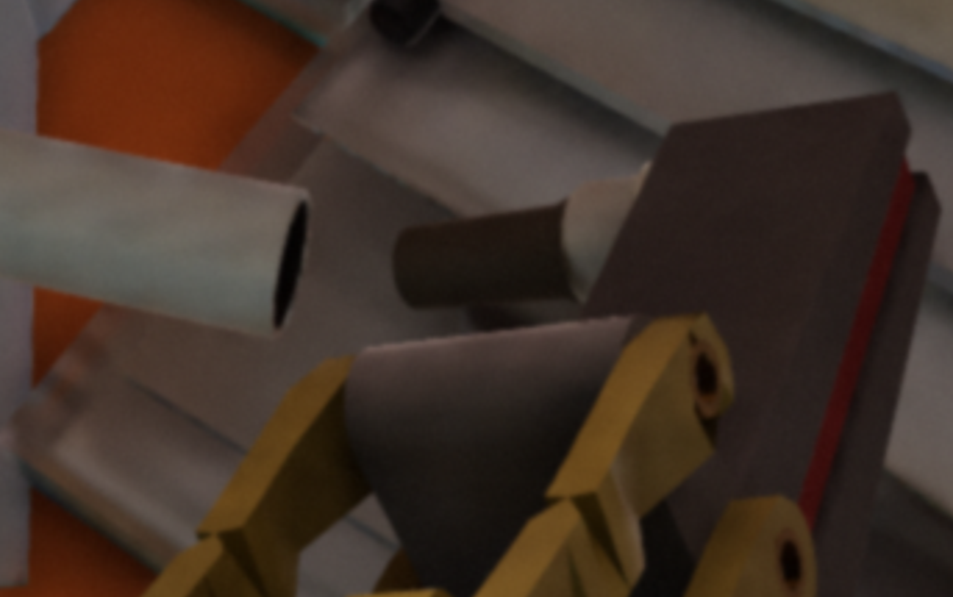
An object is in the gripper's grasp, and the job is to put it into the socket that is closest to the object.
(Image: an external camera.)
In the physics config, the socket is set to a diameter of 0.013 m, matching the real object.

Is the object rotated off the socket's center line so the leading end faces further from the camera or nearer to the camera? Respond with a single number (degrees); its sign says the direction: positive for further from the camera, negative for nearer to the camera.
18
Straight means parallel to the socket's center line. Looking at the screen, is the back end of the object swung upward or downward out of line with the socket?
upward
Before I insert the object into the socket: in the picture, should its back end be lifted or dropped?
Dropped
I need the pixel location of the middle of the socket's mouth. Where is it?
(291, 265)
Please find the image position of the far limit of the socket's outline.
(303, 267)
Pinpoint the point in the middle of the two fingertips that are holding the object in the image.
(798, 187)
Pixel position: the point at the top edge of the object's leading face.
(406, 226)
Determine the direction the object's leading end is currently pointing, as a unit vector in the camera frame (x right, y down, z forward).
[-0.91, 0.10, 0.39]
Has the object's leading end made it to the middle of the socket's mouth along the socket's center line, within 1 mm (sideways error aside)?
no
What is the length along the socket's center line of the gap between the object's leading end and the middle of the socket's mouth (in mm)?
11.7 mm
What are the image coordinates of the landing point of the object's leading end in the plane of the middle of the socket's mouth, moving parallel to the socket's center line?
(292, 245)
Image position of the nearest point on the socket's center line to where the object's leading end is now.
(406, 289)
